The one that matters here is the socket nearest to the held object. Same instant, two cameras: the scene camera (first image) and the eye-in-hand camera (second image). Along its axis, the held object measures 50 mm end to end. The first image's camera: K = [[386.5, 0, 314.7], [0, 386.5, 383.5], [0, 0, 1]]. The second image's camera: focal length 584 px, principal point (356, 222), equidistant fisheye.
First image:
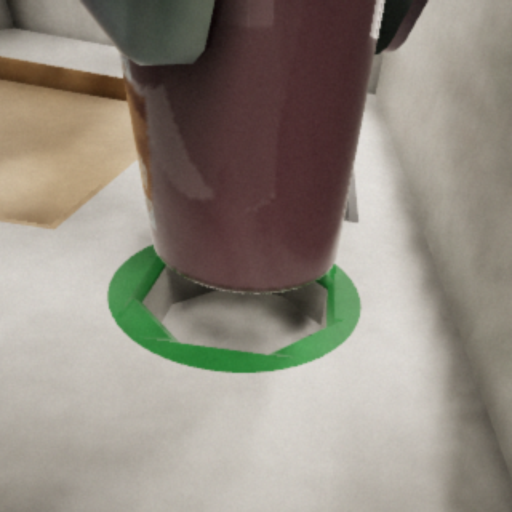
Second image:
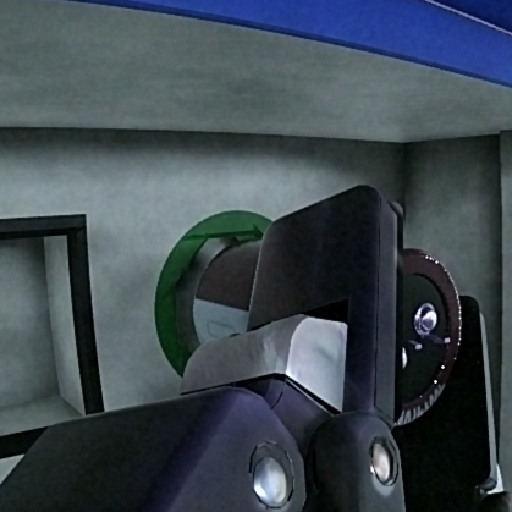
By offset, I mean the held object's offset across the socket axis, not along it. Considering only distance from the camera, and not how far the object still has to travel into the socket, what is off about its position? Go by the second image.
It is too close to the camera

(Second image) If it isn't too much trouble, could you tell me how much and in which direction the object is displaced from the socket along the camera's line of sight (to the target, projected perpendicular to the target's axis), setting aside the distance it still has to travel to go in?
1.8 mm toward the camera

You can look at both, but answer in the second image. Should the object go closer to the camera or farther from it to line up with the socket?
Farther
